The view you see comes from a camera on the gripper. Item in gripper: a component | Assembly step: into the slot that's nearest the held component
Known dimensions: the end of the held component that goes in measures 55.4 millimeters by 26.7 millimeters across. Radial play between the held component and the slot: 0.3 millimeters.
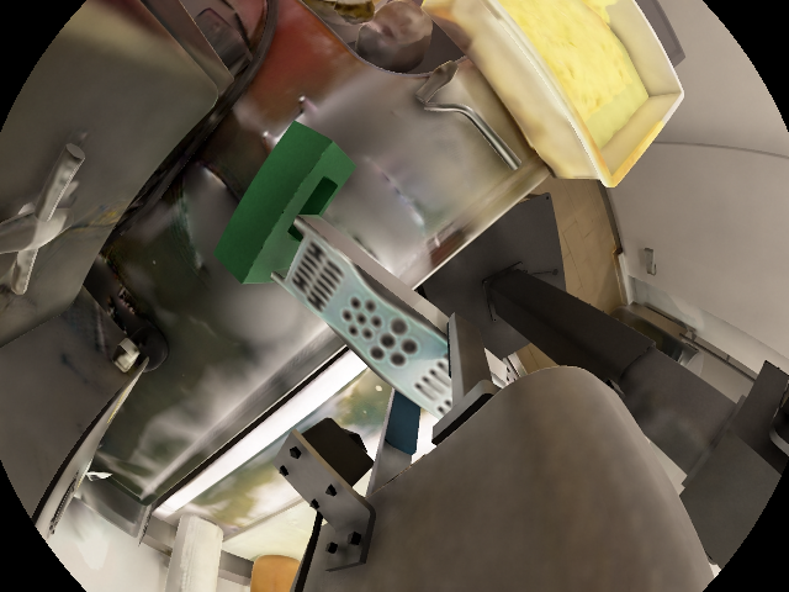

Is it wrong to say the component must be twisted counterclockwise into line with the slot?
Yes
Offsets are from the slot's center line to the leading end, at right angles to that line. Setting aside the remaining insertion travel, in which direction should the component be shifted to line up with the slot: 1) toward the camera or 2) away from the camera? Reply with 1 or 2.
2
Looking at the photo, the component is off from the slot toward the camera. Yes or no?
Yes
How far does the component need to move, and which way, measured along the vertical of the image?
30 mm toward the top
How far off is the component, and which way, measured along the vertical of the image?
30 mm toward the bottom
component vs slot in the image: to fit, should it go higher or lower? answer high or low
high
